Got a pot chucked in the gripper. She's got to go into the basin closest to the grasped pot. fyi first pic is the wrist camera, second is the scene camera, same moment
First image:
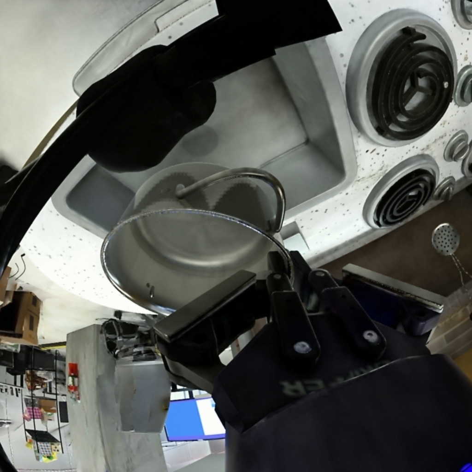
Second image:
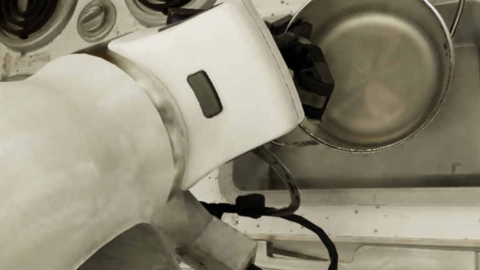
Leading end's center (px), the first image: (203, 220)
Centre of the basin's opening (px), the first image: (211, 184)
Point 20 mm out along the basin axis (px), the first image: (214, 201)
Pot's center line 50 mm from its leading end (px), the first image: (196, 270)
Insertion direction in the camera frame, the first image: [-0.20, -0.79, 0.58]
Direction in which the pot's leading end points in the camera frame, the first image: [0.00, -0.72, 0.69]
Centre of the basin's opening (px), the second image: (352, 99)
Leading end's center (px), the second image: (369, 77)
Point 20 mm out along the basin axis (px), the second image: (347, 92)
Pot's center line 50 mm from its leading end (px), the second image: (362, 67)
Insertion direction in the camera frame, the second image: [0.41, 0.25, 0.88]
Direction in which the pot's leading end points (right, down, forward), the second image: [0.32, 0.05, 0.95]
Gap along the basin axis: 21.7 mm
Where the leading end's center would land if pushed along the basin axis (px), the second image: (374, 86)
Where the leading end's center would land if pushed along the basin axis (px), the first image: (200, 202)
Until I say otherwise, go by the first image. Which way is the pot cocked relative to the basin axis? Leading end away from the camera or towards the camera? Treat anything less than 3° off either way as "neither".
Away
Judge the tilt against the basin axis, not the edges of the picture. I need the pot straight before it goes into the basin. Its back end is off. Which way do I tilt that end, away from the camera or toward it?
Away from the camera.
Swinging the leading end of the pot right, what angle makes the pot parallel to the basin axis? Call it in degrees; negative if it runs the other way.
-10.9
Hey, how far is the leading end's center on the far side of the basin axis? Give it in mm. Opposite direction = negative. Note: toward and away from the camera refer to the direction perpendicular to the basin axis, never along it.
18.2
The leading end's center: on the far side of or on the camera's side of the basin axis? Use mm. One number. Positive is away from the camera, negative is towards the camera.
18.2
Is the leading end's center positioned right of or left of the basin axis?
Left
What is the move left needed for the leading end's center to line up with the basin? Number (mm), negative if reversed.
-11.8
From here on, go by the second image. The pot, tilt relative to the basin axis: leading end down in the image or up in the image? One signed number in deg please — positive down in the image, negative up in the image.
-12.4
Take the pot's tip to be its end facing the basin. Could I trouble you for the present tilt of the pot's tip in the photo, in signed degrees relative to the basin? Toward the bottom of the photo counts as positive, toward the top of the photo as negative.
-12.4°
